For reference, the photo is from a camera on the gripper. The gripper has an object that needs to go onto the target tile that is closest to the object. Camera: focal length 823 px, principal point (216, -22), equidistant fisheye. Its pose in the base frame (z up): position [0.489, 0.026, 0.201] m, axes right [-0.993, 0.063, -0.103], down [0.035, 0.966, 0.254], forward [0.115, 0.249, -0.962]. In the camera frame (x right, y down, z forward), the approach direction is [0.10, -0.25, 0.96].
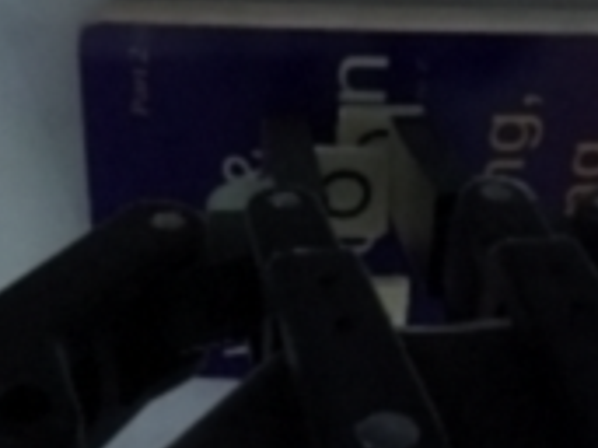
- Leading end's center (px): (341, 190)
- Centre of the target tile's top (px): (380, 150)
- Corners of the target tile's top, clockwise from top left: (340, 110), (426, 112), (419, 188), (335, 187)
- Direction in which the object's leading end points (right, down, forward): [-0.01, 0.03, 1.00]
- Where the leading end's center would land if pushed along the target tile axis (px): (339, 163)
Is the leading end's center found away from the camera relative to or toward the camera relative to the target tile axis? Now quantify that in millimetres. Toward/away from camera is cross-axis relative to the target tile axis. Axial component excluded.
Away, 2.0 mm
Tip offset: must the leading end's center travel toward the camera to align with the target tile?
Yes
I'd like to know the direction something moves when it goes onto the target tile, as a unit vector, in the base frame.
[0.00, 0.00, -1.00]
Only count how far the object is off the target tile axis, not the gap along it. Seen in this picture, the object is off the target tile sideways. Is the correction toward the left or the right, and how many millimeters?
Toward the right, 9.7 mm
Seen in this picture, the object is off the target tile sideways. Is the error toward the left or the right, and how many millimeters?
Toward the left, 9.7 mm
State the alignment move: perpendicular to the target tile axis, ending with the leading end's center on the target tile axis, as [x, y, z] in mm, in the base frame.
[-9.4, -3.0, 0.0]
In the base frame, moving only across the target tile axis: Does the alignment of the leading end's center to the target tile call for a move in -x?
Yes
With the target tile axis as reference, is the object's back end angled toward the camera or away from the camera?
Toward
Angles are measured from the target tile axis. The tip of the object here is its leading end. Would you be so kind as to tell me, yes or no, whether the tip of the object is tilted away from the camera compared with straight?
Yes
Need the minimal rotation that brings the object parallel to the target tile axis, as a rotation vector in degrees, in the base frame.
[-16, 7, 0]
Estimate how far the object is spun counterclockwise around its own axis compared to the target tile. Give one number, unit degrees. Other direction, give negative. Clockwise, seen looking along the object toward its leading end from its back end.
0
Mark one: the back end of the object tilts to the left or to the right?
right
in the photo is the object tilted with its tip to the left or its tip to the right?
left
